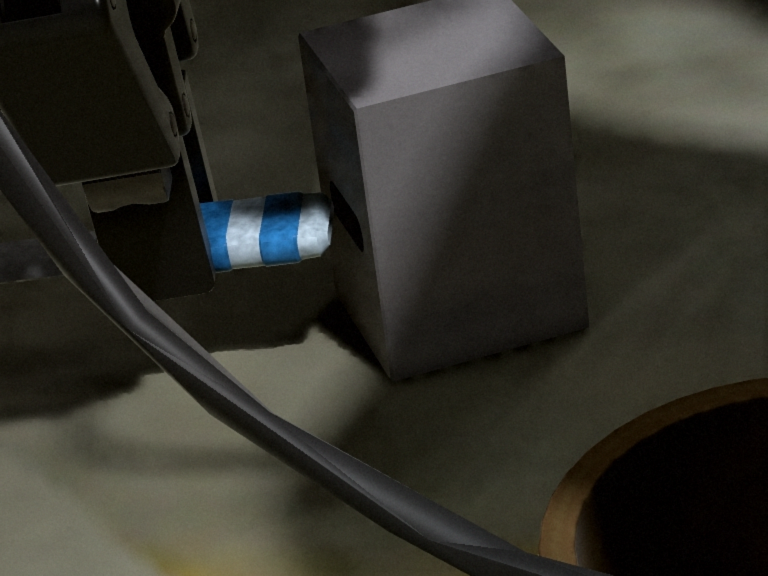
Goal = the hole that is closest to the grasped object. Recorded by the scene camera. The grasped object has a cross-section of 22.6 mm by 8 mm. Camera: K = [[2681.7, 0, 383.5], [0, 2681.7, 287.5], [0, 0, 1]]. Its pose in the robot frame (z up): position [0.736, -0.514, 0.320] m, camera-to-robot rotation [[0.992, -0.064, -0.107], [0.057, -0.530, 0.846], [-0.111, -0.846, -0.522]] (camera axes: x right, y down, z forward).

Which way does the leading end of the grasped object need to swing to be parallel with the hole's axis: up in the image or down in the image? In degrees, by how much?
8° up
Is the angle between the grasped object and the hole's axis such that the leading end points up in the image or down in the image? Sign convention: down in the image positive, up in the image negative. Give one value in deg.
+8
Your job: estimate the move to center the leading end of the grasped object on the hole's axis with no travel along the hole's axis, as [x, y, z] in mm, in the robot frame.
[-0.1, 0.4, 0.3]
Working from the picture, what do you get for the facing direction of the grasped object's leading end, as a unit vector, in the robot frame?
[1.00, 0.01, 0.06]
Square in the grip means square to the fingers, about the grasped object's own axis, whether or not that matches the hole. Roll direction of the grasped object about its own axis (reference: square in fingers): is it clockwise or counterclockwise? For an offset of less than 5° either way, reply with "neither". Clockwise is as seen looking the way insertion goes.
neither
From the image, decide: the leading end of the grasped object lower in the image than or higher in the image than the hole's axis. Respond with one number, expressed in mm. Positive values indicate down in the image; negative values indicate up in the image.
0
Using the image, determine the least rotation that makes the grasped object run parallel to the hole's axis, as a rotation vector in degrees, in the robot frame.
[-1, 3, 21]
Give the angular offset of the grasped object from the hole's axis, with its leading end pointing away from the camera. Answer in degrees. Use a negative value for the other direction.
-20
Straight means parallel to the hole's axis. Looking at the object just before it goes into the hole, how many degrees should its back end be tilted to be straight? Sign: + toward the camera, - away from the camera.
+20°
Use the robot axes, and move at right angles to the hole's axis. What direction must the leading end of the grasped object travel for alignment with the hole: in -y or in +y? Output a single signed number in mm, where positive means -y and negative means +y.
0
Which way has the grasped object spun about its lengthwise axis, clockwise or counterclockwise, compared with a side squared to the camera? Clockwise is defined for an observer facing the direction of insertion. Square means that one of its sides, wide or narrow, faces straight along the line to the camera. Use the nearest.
clockwise
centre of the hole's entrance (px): (346, 216)
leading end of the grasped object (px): (330, 222)
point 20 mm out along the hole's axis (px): (258, 239)
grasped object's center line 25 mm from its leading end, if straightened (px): (220, 251)
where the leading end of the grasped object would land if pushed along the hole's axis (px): (347, 218)
